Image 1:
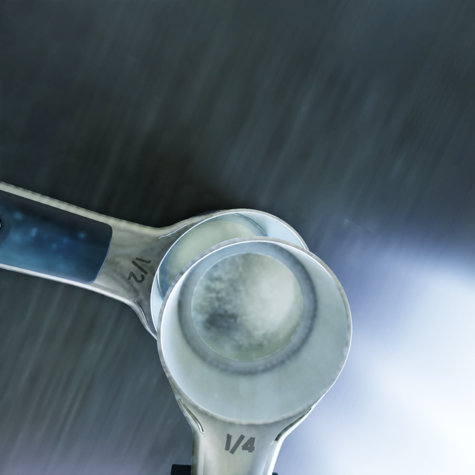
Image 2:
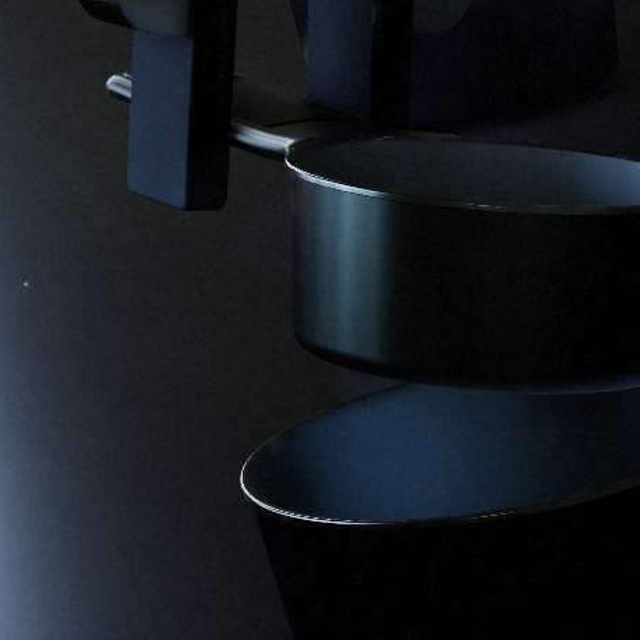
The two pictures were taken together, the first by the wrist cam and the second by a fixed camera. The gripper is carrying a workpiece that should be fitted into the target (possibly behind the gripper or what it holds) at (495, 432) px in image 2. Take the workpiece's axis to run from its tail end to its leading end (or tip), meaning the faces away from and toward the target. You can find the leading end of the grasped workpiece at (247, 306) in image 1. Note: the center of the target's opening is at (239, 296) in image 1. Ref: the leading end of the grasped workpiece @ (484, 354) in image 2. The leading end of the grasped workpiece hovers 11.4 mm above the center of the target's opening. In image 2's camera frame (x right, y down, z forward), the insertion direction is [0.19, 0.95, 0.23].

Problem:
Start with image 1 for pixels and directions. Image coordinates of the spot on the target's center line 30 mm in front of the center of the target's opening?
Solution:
(266, 331)

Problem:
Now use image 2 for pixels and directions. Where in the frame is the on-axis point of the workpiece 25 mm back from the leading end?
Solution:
(498, 176)

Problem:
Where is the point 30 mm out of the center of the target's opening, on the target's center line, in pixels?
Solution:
(458, 226)

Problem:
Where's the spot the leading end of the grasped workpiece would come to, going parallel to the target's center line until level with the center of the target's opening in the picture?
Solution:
(498, 432)

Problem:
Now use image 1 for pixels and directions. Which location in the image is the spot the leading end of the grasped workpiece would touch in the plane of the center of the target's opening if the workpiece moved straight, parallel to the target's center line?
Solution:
(238, 295)

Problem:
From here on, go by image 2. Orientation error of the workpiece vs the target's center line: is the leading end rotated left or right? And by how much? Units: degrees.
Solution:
left, 14°

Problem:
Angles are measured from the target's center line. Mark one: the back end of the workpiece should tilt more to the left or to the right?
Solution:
left

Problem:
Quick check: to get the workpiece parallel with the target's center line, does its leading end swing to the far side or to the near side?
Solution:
far side

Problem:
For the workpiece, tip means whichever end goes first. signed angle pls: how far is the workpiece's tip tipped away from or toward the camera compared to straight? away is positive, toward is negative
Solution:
-3°

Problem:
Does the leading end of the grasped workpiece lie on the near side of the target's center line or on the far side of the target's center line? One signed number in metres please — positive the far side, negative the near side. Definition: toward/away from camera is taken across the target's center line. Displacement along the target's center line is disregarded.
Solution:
-0.0003
